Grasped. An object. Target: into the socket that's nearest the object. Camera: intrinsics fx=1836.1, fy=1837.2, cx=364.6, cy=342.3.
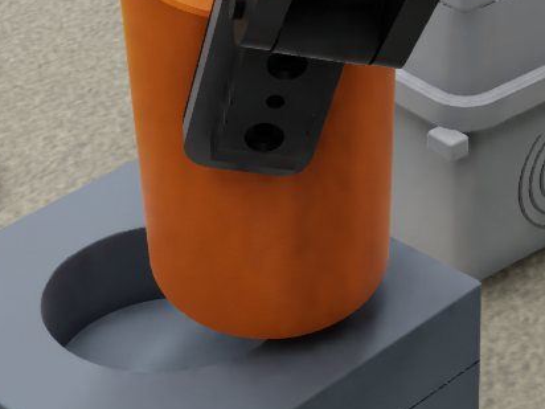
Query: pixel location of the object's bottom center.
(269, 249)
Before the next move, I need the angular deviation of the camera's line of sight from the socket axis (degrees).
55
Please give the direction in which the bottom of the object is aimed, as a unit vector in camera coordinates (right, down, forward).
[-0.01, 0.64, 0.77]
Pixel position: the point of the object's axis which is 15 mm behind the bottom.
(267, 197)
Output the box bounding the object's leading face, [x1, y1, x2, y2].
[149, 164, 388, 341]
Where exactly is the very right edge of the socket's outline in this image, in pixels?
(297, 282)
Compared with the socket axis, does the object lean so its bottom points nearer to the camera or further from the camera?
further
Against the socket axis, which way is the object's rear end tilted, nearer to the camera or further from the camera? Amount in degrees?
13° nearer
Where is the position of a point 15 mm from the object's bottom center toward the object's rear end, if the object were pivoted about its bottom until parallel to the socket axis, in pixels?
(265, 186)
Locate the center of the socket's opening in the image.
(169, 293)
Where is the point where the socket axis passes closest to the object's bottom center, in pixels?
(165, 253)
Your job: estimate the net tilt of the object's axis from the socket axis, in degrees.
13
